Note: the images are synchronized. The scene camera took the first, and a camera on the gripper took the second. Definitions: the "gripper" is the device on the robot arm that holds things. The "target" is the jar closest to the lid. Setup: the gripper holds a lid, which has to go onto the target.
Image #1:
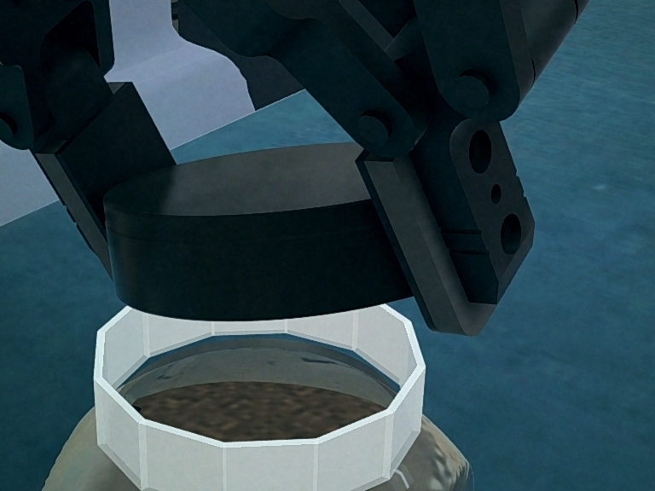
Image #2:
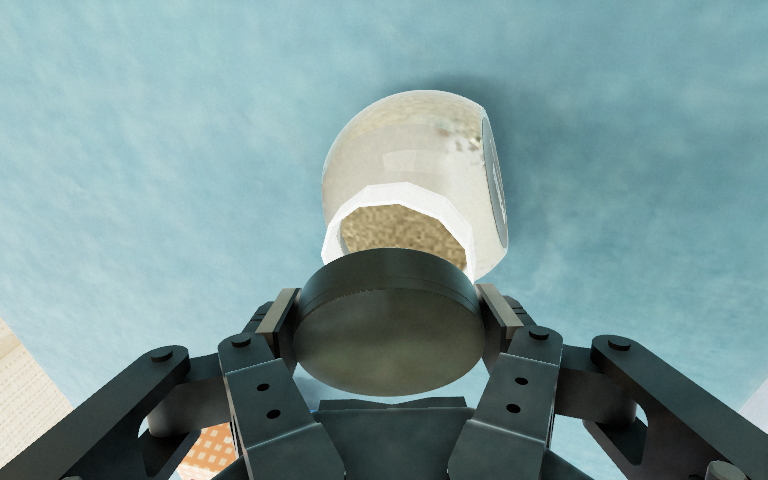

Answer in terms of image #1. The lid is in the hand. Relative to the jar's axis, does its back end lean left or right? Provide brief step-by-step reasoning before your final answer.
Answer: Leading end at (298, 267)
10 mm back along its center line: (292, 212)
If it were straight, that would be at (299, 217)
The difference has a component of 7.0 px left
At about 5.7 px/mm, that's 7.0 / 5.7 = 1.2 mm
Its back end leans asin(1.2 / 10) = 7° that way, so its leading end points right
Answer: Left
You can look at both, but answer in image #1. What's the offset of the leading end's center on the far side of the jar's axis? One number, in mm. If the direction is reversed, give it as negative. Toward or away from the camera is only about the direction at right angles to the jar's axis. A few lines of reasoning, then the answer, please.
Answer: Image #1: leading end at (298, 267), jar at (259, 348)
Image #2: leading end at (388, 311), jar at (394, 268)
Let g be the gap along the axis, d the offset away from image #1's camera, and s the offset to the right in image #1
s ≈ 6.7 mm
In image #1 it looks 14.4 mm out along the axis: 0.84 g + 0.54 d - 0.01 s = 14.4
In image #2 it looks 3.1 mm across the axis (right is positive): 0.79 d - 0.61 s = 3.1
Solving: g = 11.4 mm, d = 9.1 mm
Answer: 9.1
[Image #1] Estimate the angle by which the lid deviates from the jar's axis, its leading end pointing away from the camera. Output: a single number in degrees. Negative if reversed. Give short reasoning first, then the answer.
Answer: If it were straight, the lid would be seen about 61° from end-on
It's seen about 76° from end-on
Its back end leans 76 - 61 = 15° away from the camera, so its leading end points toward the camera
Answer: -15
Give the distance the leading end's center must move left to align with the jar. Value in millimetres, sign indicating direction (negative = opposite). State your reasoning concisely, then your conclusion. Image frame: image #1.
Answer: Leading end at (298, 267), jar at (259, 348)
Gap along the axis ≈ 11.3 mm
Pushed straight on, it lands at (297, 322)
Its miss has a component of 37.6 px right
Scale that way ≈ 5.59 px/mm
Offset = 37.6 / 5.59 = 6.7 mm
Answer: 6.7
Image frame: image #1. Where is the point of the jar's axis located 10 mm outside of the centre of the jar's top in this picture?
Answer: (259, 299)
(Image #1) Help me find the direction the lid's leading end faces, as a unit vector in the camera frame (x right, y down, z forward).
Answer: [0.10, 0.97, 0.23]
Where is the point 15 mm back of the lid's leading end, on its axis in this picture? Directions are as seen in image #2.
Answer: (389, 346)
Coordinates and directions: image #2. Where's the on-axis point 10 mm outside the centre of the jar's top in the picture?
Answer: (388, 285)
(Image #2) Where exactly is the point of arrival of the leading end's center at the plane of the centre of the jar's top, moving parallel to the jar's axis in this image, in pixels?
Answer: (395, 290)
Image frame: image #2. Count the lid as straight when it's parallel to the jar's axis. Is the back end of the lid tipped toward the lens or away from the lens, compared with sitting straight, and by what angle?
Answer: Away from the lens, 4°
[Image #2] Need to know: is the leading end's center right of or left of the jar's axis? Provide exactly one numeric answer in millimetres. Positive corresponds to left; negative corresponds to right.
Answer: -3.0
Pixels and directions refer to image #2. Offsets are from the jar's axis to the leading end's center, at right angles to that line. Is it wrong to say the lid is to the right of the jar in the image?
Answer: No
